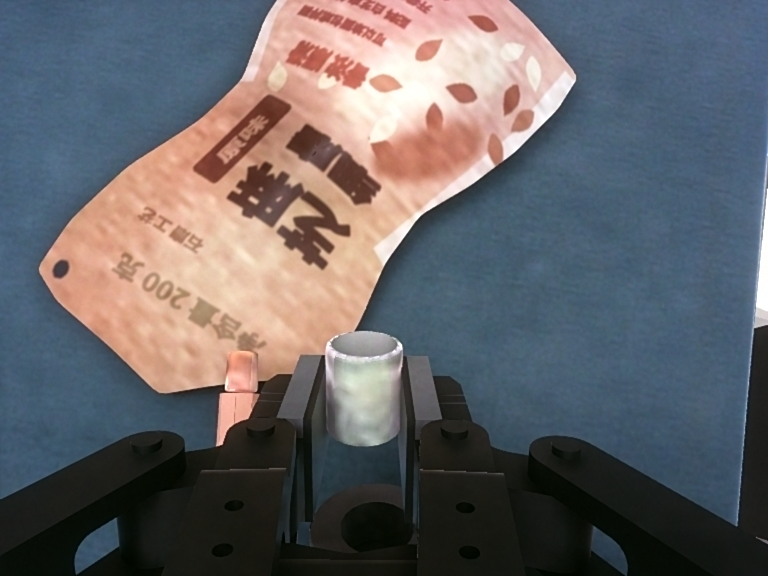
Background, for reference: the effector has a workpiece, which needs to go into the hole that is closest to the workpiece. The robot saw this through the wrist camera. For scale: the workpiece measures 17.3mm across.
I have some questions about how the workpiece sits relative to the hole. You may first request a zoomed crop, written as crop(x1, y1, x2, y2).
crop(220, 256, 540, 576)
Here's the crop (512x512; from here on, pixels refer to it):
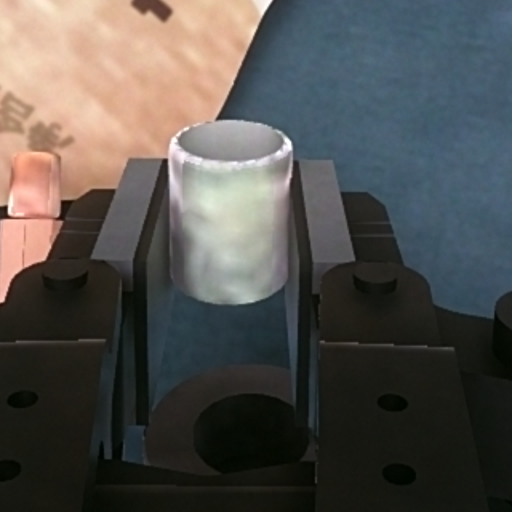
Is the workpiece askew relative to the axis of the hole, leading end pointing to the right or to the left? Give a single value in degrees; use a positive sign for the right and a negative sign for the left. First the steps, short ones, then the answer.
Leading end at [229, 276]
20 mm back along its center line: [230, 150]
If it were straight, that would be at [229, 156]
The difference has a component of 1.2 px to the right
At about 7.12 px/mm, that's 1.2 / 7.12 = 0.2 mm
Its tail end leans asin(0.2 / 20) = 1° that way, so its leading end points to the left
So: -1
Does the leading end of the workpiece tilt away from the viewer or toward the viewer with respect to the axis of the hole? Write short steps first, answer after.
If it were straight, the workpiece would be seen about 55° from end-on
It's seen about 61° from end-on
Its tail end leans 61 - 55 = 6° away from the viewer, so its leading end points toward the viewer
So: Toward
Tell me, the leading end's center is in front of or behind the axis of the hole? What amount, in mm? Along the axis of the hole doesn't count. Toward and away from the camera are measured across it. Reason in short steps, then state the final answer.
Leading end at [229, 276], hole at [251, 433]
Gap along the axis ≈ 27.6 mm
Pushed straight in, it lands at [229, 423]
Its miss has a component of 10.1 px away from the viewer
Scale that way ≈ 4.6 px/mm
Offset = 10.1 / 4.6 = 2.2 mm
So: Behind, 2.2 mm
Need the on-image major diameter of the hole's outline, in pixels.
117 px
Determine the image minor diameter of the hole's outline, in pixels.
85 px
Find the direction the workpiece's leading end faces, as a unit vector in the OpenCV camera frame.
[-0.02, 0.95, 0.30]
